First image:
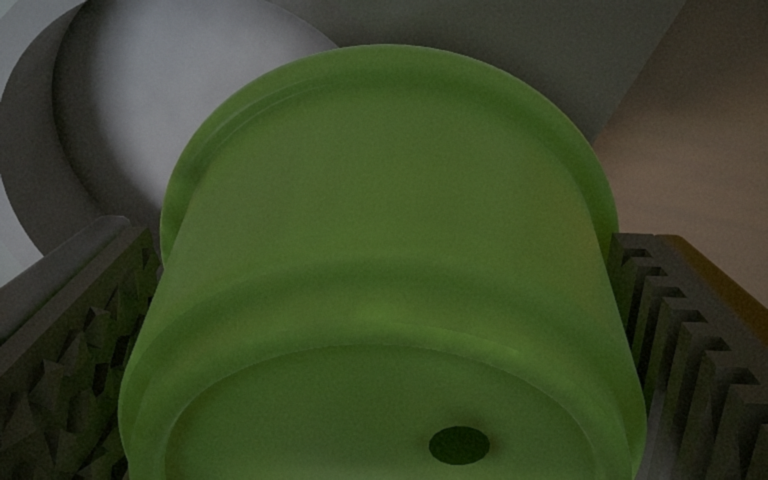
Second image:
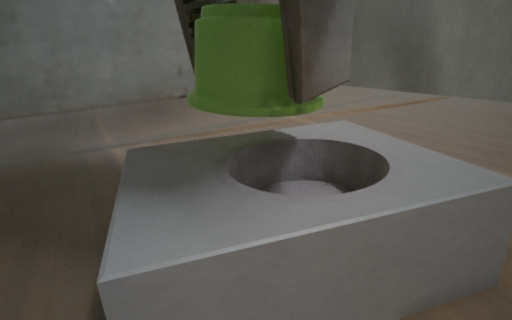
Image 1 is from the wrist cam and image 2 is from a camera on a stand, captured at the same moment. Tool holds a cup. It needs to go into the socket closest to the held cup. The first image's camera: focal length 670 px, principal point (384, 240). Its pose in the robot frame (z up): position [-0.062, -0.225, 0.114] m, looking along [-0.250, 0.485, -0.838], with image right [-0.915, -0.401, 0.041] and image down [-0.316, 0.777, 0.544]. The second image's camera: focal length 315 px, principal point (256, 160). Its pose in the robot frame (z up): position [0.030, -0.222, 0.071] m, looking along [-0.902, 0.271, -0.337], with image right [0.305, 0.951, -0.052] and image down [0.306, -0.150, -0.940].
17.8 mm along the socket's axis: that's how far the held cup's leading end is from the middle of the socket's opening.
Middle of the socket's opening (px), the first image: (205, 188)
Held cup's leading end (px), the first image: (388, 259)
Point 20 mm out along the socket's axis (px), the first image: (172, 275)
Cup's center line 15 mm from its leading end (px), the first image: (384, 353)
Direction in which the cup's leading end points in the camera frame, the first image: [0.03, -0.57, 0.82]
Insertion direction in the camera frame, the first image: [-0.04, -0.54, 0.84]
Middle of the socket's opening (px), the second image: (304, 160)
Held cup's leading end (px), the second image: (255, 101)
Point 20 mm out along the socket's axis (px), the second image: (304, 101)
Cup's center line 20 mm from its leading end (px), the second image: (256, 44)
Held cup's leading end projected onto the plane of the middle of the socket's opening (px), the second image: (258, 147)
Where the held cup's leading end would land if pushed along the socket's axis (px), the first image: (382, 184)
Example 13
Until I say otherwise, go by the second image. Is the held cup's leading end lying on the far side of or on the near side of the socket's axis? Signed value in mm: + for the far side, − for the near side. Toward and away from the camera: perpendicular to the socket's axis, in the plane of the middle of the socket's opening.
17
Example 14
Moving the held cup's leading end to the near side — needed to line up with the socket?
Yes
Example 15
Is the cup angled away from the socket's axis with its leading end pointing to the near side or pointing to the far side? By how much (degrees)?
1° to the far side
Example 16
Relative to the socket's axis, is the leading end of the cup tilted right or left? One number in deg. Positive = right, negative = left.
-4
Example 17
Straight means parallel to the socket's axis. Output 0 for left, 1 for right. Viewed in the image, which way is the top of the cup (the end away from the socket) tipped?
1
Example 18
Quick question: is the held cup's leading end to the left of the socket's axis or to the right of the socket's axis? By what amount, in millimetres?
17 mm left
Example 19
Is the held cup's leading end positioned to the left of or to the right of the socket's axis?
Left
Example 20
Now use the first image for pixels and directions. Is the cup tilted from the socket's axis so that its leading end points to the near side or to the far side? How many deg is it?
3° to the near side
